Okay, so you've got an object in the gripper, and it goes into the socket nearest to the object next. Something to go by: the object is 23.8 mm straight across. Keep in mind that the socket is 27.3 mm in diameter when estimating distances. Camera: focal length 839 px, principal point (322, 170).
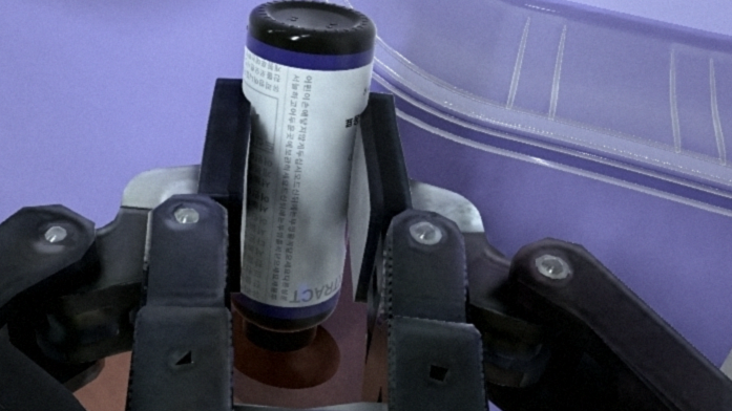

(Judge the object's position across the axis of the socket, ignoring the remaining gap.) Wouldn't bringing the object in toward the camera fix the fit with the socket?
Yes
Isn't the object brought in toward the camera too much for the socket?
No
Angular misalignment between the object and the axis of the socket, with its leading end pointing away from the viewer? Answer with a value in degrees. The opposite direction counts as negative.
1
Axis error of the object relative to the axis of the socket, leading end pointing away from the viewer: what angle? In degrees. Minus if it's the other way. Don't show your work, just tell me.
1
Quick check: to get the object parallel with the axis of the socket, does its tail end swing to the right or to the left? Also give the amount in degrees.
right, 8°
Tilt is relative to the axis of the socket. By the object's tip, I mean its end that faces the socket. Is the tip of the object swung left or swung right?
It's swung right.
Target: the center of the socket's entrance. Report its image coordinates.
(279, 344)
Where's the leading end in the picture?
(279, 328)
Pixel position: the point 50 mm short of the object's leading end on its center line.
(302, 116)
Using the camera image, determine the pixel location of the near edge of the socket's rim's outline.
(267, 384)
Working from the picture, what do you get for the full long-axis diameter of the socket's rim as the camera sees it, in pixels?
127 px
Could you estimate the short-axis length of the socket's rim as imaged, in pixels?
78 px
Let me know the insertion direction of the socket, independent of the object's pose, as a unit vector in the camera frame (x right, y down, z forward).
[-0.25, 0.87, 0.42]
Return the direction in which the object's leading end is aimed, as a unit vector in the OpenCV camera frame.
[-0.11, 0.89, 0.43]
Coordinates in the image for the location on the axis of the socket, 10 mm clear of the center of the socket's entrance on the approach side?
(290, 307)
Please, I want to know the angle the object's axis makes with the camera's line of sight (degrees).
53°
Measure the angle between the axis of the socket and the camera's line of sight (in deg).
53°
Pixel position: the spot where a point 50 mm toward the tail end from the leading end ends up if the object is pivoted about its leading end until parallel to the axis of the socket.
(339, 122)
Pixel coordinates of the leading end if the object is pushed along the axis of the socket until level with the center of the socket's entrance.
(276, 337)
